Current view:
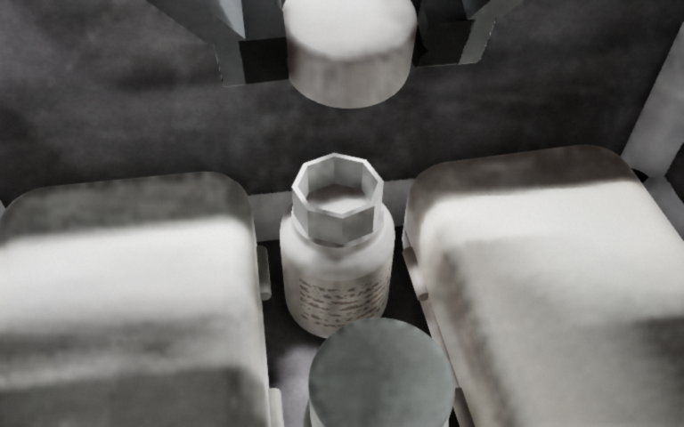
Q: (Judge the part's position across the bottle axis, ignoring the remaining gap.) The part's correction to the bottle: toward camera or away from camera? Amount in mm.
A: Toward camera, 7.6 mm.
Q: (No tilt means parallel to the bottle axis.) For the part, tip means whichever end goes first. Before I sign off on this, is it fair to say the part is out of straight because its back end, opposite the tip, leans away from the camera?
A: No
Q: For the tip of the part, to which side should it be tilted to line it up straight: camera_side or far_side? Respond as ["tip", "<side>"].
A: ["tip", "camera_side"]
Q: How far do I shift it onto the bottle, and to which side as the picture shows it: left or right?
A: 1.7 mm to the left
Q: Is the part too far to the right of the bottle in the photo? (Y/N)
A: Y
